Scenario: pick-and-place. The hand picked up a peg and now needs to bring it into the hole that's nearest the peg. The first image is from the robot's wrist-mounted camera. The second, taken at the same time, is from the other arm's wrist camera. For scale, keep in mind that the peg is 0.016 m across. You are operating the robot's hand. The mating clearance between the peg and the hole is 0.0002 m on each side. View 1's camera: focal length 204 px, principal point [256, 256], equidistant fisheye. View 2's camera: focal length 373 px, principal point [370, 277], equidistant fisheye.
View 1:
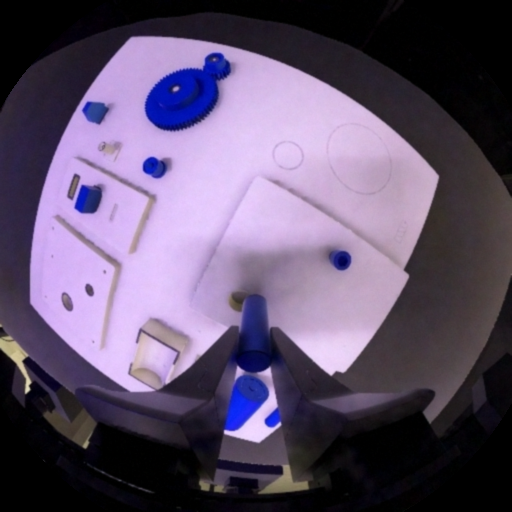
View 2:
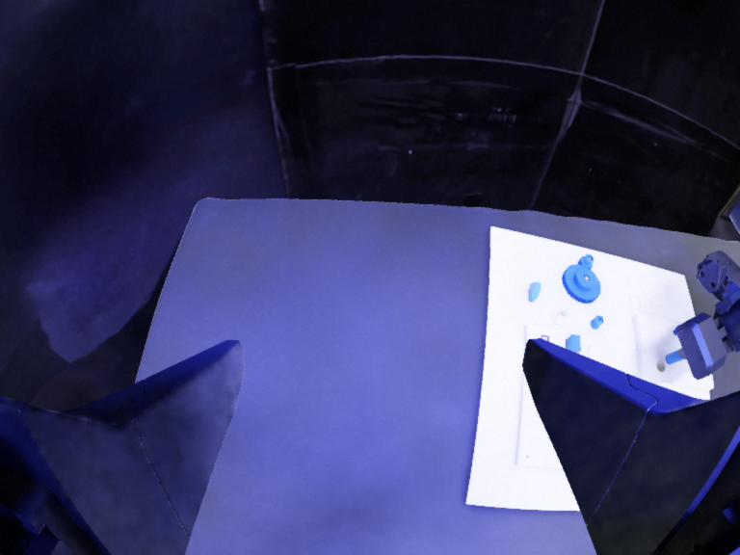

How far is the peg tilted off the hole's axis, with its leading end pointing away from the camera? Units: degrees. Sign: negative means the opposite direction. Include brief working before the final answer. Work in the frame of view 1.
Leading end at [255, 304]
30 mm back along its center line: [254, 334]
If it were straight, that would be at [255, 327]
The difference has a component of 8.1 px farther from the camera
At about 1.63 px/mm, that's 8.1 / 1.63 = 5.0 mm
Its rear end leans asin(5.0 / 30) = 10° that way, so its leading end points closer to the camera
Final answer: -10
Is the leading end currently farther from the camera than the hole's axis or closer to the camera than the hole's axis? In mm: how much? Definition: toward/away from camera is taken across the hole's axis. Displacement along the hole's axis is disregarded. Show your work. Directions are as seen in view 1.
View 1: leading end at [255, 304], hole at [240, 300]
View 2: leading end at [668, 359], hole at [660, 366]
Let g be the gap along the axis, d the offset away from view 1's camera, and s the offset to the right in view 1
s ≈ 10.3 mm
In view 1 it looks 0.5 mm out along the axis: 0.39 g + 0.92 d - 0.09 s = 0.5
In view 2 it looks 14.8 mm out along the axis: 0.74 g - 0.07 d + 0.67 s = 14.8
Solving: g = 10.4 mm, d = -2.9 mm
Final answer: 2.9 mm closer
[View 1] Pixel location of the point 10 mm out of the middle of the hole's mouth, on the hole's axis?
[239, 306]
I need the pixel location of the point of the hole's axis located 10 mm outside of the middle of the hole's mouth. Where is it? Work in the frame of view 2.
[665, 363]
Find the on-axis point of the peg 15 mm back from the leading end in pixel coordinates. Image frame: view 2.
[676, 356]
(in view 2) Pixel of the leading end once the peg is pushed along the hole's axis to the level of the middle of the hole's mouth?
[664, 362]
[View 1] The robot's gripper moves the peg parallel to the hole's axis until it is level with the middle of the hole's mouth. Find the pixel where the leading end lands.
[255, 298]
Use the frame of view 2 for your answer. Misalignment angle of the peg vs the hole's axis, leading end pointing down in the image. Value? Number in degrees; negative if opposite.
-10
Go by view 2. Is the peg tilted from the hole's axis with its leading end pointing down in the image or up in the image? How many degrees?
10 degrees up
